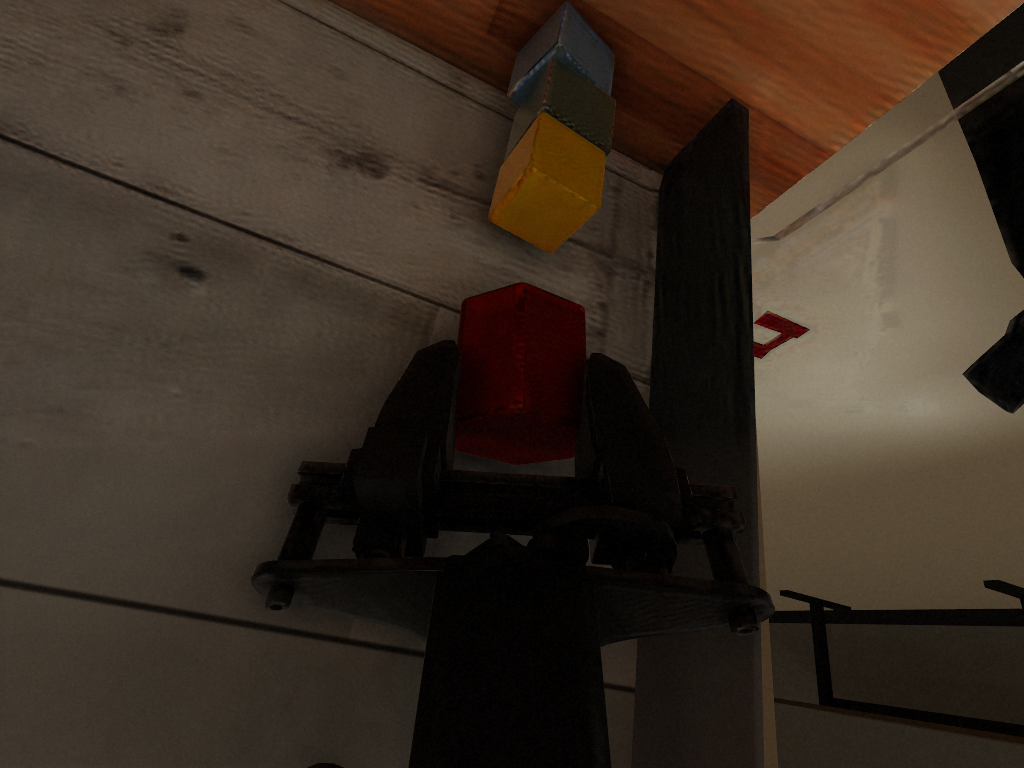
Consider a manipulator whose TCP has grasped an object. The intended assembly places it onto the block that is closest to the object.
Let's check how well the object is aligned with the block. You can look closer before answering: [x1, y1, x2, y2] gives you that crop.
[280, 0, 760, 480]
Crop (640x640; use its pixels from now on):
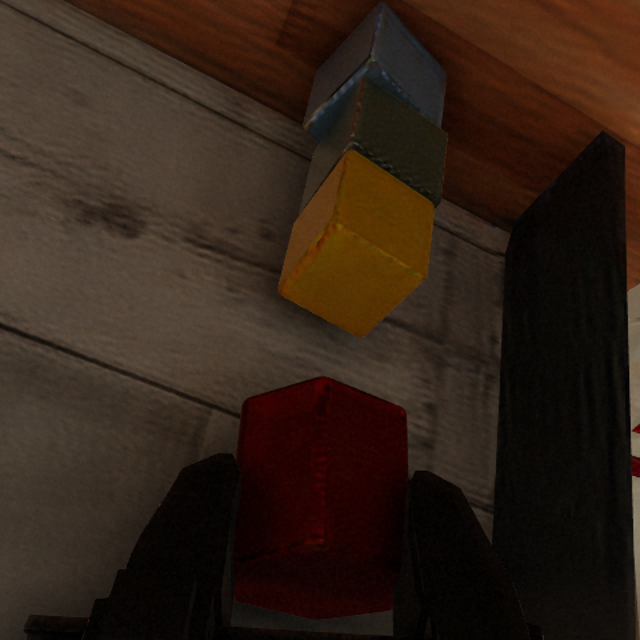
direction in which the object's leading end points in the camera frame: [0.04, -0.88, 0.47]
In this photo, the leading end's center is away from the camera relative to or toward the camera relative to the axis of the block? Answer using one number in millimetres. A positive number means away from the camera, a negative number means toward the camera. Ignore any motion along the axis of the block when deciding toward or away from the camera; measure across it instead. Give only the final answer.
5.1
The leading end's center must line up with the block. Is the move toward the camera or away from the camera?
toward
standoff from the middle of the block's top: 41.7 mm
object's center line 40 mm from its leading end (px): (315, 585)
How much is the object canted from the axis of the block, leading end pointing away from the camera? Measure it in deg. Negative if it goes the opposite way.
0.9
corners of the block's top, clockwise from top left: (331, 223), (426, 280), (362, 341), (276, 294)
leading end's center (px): (322, 430)
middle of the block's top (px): (348, 287)
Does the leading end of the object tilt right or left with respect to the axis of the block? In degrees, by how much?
left, 6.4°
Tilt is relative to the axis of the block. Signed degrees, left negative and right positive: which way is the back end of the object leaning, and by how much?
+6.4°
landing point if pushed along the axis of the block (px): (345, 301)
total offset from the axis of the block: 5.1 mm
